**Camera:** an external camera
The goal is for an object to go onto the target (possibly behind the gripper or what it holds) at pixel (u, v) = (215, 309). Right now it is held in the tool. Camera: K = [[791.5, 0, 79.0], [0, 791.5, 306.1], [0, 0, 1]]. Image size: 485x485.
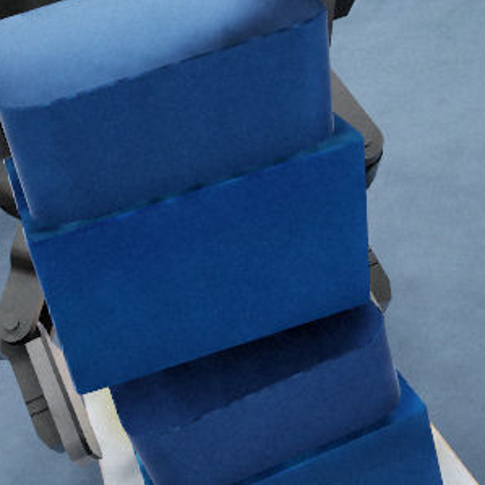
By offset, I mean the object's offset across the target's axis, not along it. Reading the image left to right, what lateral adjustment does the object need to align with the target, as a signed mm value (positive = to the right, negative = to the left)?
+4.1 mm
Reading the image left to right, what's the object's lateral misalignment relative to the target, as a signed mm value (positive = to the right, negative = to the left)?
-4.1 mm
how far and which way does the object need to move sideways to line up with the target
4.1 mm right
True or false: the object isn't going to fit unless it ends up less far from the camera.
True
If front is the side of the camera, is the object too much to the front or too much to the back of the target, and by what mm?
Too much to the back, 9.5 mm.
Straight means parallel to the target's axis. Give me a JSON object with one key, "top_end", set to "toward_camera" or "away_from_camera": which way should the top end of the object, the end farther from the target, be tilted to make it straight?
{"top_end": "toward_camera"}
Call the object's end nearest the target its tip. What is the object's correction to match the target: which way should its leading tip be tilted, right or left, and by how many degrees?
Right, 9 degrees
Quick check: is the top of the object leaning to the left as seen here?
No.
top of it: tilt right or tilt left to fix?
left
